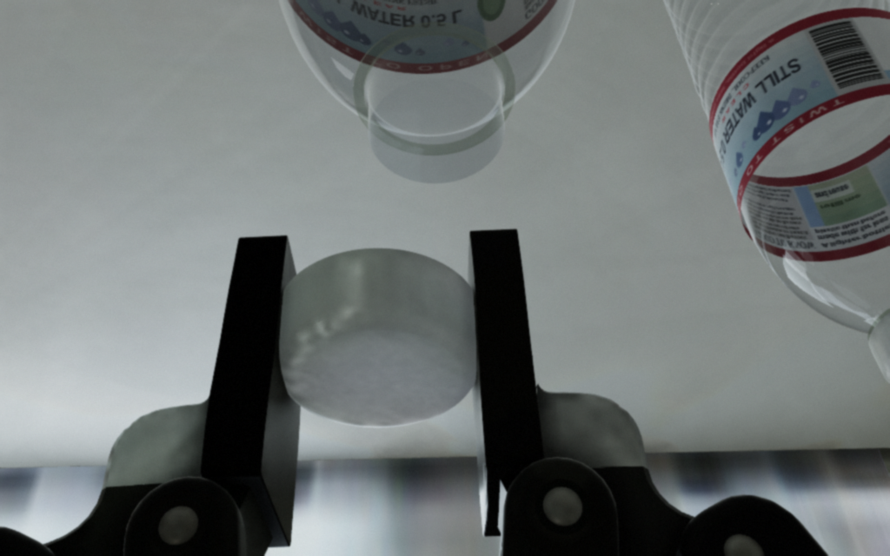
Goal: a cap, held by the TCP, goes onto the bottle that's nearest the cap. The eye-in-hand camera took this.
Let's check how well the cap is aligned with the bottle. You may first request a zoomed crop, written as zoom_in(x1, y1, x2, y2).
zoom_in(140, 0, 560, 420)
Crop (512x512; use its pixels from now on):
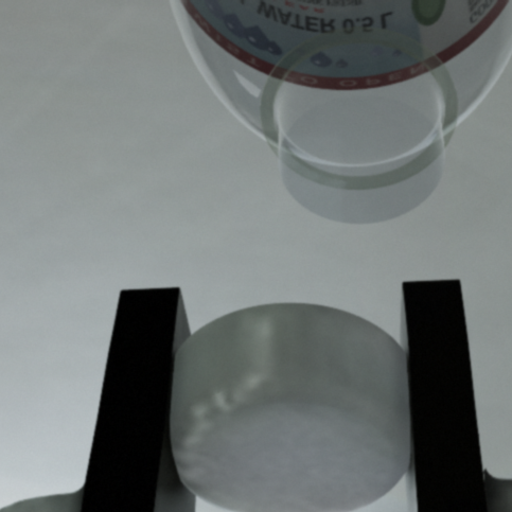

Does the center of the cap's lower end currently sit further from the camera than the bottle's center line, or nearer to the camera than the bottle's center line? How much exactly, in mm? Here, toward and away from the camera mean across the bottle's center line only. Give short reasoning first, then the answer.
Leading end at (291, 381), bottle at (362, 163)
Gap along the axis ≈ 32.0 mm
Pushed straight on, it lands at (293, 196)
Its miss has a component of 31.5 px further from the camera
Scale that way ≈ 5.58 px/mm
Offset = 31.5 / 5.58 = 5.6 mm
=> 5.6 mm further

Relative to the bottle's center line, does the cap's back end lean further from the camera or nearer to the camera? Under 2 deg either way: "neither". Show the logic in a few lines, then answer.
Leading end at (291, 381)
10 mm back along its center line: (291, 451)
If it were straight, that would be at (291, 452)
The difference has a component of 0.6 px nearer to the camera
At about 4.96 px/mm, that's 0.6 / 4.96 = 0.1 mm
Its back end leans asin(0.1 / 10) = 1° that way, so its leading end points further from the camera
=> neither
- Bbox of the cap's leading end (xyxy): [169, 299, 411, 449]
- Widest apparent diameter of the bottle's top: 168 px
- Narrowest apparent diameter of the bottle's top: 128 px
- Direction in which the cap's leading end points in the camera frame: [-0.04, -0.76, 0.65]
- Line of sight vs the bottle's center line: 41 deg
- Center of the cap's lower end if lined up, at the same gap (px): (372, 349)
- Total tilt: 1 deg
